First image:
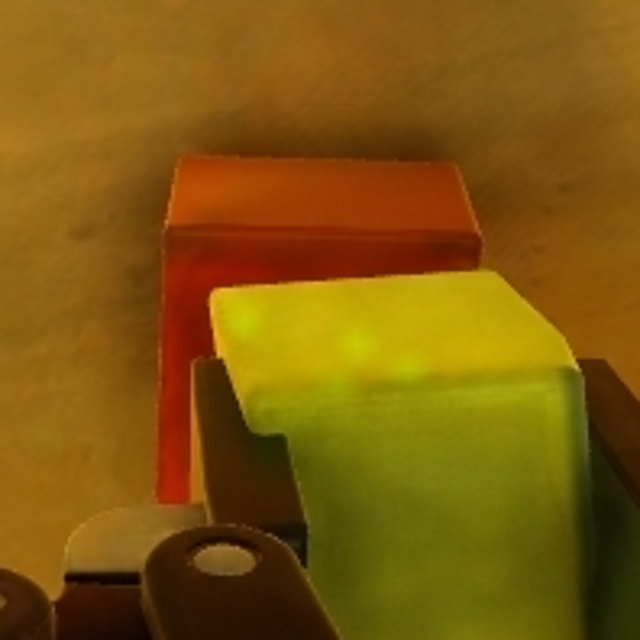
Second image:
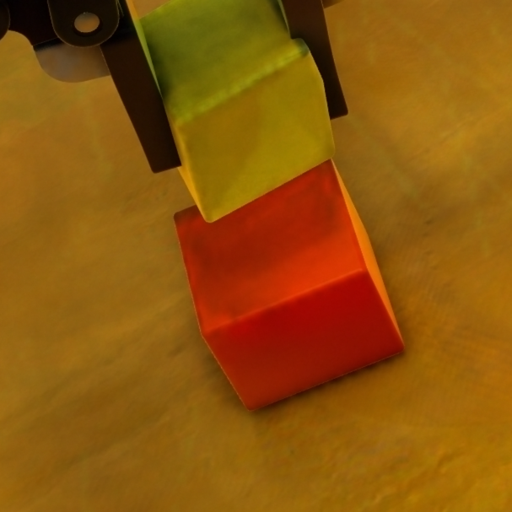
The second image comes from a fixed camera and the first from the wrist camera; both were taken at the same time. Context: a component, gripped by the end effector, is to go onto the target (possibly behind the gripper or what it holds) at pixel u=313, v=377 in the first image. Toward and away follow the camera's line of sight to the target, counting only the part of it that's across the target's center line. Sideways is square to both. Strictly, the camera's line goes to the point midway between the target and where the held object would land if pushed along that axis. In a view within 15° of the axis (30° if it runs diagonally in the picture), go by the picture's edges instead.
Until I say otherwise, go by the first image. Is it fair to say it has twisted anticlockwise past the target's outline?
Yes
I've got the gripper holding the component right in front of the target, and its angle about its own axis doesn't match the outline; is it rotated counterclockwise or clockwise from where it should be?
It's rotated 9° counterclockwise from where it should be.
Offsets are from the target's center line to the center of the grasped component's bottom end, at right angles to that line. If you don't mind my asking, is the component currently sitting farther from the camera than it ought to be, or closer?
closer
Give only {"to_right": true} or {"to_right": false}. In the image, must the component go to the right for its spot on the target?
{"to_right": false}
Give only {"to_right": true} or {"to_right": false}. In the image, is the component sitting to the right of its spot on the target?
{"to_right": true}
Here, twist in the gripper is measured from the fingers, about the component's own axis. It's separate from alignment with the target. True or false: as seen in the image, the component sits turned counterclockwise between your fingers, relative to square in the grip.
True
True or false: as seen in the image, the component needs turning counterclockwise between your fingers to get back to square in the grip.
False
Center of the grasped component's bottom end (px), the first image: [368, 422]
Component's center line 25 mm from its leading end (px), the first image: [389, 540]
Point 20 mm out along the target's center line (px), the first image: [321, 454]
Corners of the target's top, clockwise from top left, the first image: [158, 224], [485, 234], [461, 522], [153, 509]
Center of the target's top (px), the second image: [266, 239]
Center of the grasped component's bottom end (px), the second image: [245, 142]
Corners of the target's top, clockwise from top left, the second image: [167, 212], [328, 148], [370, 269], [200, 336]
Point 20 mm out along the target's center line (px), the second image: [235, 178]
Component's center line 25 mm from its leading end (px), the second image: [203, 55]
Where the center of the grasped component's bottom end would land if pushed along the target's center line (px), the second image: [280, 214]
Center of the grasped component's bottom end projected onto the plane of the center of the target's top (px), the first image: [353, 335]
